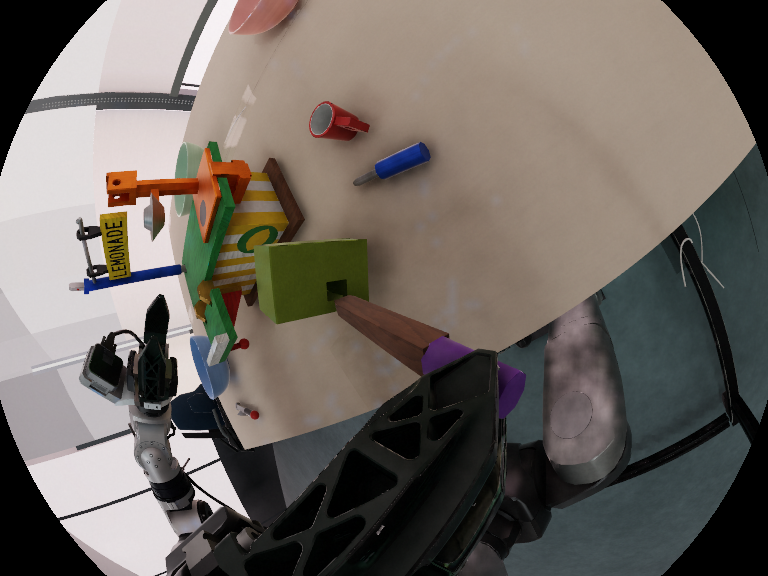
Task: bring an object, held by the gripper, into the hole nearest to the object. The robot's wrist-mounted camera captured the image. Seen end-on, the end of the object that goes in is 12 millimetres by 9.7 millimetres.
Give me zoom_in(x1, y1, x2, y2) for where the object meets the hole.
zoom_in(280, 230, 410, 360)
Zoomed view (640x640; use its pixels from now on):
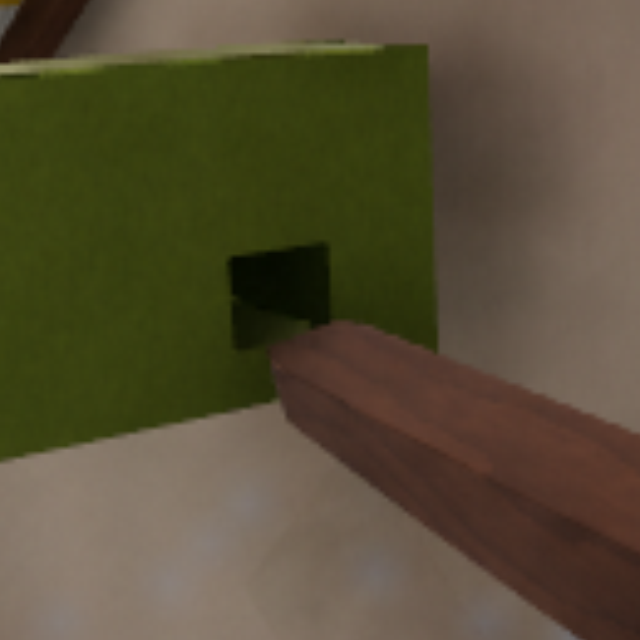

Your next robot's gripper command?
Swing the object's back end 5° up in the image and 4° away from the camera, pivoting on its leading end. Turn it 12° clockwise, as seen from its back end. Shift the object 6 mm up in the image. Then slide it straight in.
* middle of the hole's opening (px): (281, 296)
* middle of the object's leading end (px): (307, 360)
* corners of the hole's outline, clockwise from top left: (227, 257), (327, 241), (332, 332), (234, 352)
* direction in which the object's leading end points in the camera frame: [-0.55, -0.20, 0.81]
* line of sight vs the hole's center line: 31°
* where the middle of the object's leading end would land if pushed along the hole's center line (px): (263, 344)
